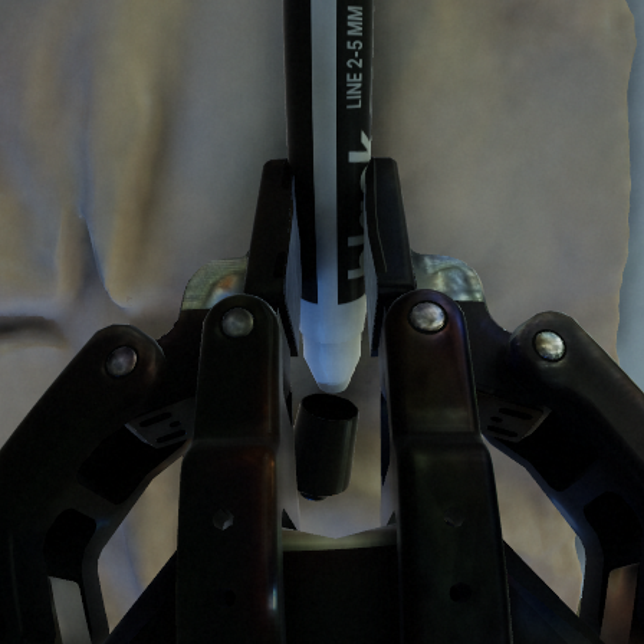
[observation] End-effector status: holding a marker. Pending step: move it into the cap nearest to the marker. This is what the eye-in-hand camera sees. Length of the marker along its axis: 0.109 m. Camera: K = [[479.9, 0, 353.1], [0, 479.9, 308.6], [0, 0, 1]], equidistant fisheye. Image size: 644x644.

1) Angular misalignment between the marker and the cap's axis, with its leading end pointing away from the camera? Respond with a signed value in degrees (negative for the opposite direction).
+15
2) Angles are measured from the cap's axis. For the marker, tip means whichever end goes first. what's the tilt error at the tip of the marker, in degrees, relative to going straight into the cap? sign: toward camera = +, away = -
-15°
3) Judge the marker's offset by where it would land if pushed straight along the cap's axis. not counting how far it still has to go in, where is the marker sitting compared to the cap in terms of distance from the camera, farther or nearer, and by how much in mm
farther, 2.7 mm
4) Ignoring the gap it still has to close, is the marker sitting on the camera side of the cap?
No
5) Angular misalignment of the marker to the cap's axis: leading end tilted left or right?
right
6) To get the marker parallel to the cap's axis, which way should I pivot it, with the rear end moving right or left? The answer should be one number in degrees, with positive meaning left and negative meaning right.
-9
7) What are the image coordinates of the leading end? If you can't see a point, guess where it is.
(332, 383)
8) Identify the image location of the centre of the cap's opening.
(329, 406)
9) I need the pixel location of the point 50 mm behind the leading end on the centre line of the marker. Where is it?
(329, 198)
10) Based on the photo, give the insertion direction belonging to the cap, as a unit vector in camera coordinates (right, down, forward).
[-0.19, 0.95, 0.26]
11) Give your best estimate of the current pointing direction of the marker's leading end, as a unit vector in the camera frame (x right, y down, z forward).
[-0.01, 0.87, 0.50]
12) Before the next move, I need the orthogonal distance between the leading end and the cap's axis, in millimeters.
2.7 mm
